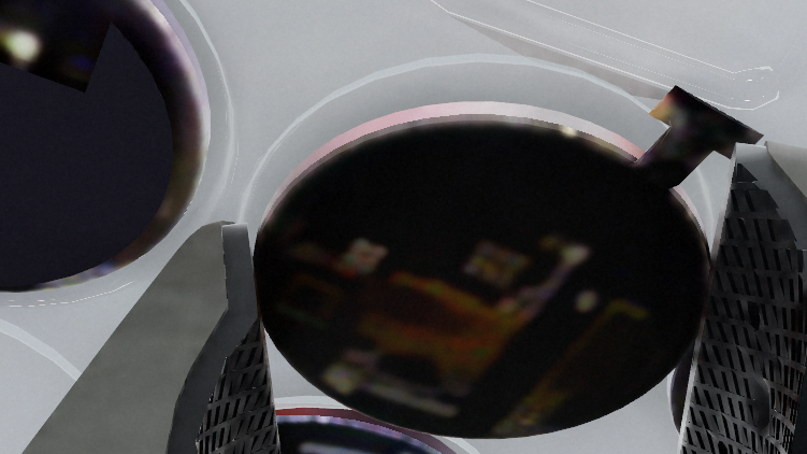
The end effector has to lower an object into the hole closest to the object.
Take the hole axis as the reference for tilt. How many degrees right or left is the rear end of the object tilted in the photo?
3.1° left.
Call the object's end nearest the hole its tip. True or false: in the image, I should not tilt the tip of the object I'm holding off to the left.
False
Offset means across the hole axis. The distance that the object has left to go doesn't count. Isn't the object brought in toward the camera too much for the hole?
No
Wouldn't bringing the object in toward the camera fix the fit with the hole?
Yes
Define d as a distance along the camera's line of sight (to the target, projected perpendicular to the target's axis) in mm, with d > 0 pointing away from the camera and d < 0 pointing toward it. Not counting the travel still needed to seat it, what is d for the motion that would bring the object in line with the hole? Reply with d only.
-0.7
